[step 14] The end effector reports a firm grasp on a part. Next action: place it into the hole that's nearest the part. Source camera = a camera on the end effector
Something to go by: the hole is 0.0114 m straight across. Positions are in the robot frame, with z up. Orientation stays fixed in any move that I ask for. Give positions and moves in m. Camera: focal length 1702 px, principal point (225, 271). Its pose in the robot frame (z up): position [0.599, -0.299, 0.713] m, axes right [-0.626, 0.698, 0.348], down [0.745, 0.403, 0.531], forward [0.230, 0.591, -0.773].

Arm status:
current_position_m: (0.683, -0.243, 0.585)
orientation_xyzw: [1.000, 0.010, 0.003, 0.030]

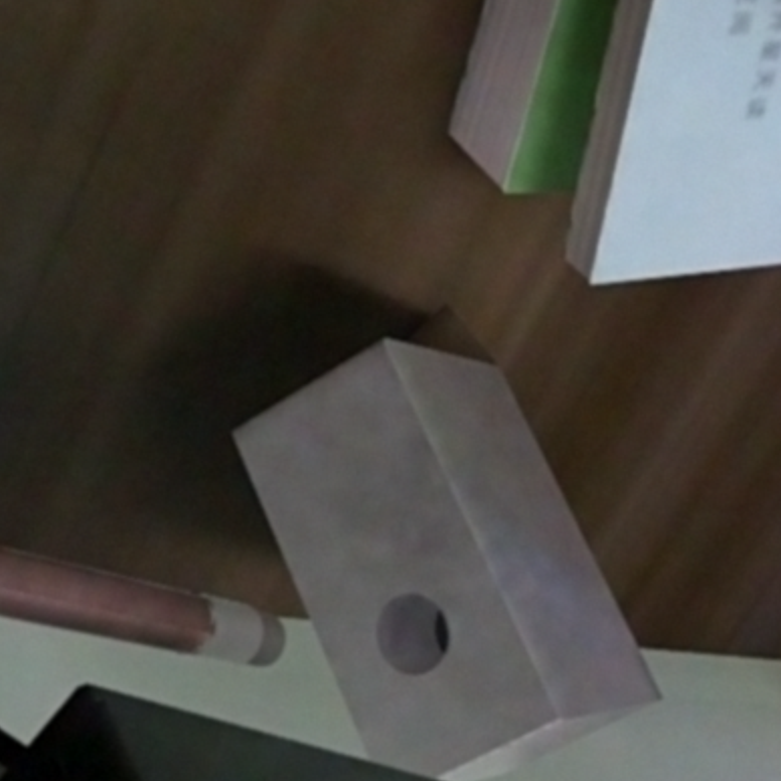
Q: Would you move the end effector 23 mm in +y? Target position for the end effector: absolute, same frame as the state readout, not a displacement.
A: (0.683, -0.220, 0.585)
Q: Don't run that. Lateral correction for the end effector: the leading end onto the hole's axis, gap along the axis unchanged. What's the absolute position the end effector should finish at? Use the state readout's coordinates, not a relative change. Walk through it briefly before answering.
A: Now at (0.683, -0.243, 0.585)
Move by (-0.004, 0.001, 0.003)
x: 0.683 - 0.004 = 0.679
y: -0.243 + 0.001 = -0.242
z: 0.585 + 0.003 = 0.588
=> (0.679, -0.242, 0.588)
